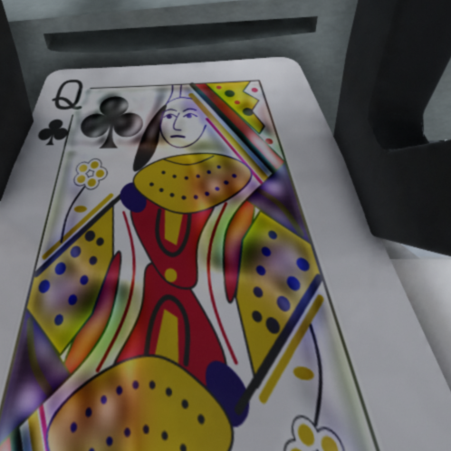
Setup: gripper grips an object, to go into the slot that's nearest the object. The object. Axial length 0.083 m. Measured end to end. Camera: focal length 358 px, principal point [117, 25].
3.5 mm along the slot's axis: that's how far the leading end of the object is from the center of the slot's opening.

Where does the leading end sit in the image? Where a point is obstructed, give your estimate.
[165, 64]
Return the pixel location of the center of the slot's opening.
[174, 37]
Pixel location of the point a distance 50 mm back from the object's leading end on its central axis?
[173, 364]
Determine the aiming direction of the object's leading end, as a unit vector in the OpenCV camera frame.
[0.09, -0.58, 0.81]
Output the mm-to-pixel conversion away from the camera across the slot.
3.8
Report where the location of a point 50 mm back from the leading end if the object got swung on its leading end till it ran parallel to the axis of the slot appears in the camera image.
[178, 344]
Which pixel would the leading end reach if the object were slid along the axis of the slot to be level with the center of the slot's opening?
[165, 55]
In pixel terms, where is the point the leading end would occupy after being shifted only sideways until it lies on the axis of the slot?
[175, 45]
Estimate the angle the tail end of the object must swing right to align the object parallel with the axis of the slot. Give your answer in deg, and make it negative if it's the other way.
1
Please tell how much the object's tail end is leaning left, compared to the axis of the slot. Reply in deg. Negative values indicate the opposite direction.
1
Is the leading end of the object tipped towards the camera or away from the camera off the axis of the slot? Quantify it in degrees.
towards, 7°
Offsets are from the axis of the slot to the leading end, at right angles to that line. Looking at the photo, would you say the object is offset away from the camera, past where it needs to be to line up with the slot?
Yes
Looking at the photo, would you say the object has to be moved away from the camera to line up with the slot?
No
